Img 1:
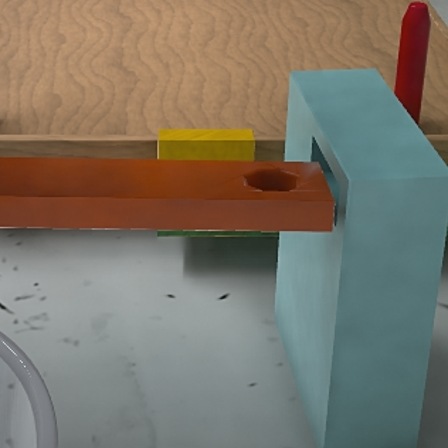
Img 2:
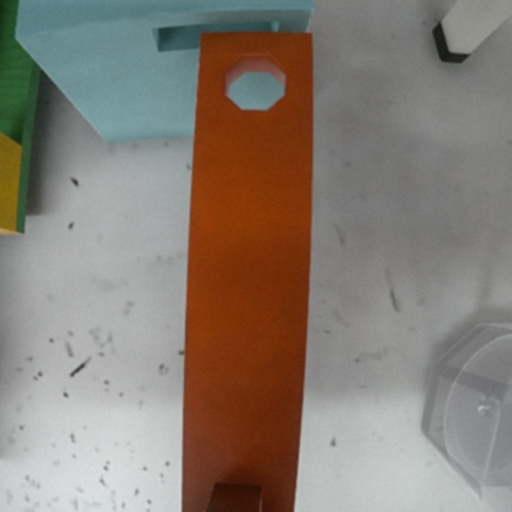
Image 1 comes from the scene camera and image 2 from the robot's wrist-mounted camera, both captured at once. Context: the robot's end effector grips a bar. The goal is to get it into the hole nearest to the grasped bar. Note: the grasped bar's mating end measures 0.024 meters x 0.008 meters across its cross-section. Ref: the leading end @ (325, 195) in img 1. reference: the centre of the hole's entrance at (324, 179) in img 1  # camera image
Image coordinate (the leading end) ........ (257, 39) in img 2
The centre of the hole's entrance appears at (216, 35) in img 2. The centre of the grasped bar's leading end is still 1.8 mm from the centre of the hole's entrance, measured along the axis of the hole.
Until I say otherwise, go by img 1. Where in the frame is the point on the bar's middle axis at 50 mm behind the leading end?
(115, 192)

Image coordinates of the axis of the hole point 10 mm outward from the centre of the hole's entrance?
(284, 181)

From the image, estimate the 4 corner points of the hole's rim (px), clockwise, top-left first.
(312, 134), (339, 186), (336, 228), (309, 173)

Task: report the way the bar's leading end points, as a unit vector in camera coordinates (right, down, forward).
[1.00, 0.02, 0.05]

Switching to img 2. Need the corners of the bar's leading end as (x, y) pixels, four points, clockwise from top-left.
(200, 31), (312, 32), (310, 49), (206, 49)

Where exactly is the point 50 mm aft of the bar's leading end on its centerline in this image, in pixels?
(249, 258)

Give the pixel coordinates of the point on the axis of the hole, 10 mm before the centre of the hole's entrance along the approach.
(218, 73)

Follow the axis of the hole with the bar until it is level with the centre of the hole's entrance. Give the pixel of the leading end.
(256, 33)

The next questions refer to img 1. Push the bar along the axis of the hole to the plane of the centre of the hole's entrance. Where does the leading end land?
(333, 195)

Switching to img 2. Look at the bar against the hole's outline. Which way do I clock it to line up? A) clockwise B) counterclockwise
A

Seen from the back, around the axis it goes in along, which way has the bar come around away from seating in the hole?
Counterclockwise

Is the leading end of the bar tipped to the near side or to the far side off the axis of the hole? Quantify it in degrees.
Far side, 1°

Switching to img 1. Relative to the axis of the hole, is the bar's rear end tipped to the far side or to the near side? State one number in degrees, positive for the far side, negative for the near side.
4

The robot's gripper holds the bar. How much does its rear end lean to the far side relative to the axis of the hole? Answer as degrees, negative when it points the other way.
4
